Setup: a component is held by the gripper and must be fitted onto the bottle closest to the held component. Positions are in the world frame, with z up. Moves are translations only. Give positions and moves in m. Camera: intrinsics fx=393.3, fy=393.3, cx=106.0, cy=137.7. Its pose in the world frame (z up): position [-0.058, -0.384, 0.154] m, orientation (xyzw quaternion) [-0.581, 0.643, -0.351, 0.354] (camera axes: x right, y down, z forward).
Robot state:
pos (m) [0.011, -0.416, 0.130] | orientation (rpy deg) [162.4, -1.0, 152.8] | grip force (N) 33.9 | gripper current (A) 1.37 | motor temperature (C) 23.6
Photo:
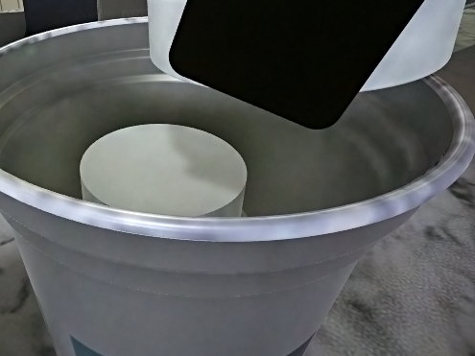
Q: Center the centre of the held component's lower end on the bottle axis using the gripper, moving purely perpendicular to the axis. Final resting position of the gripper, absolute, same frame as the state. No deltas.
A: [0.024, -0.398, 0.130]
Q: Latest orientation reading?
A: [162.4, -1.0, 152.8]
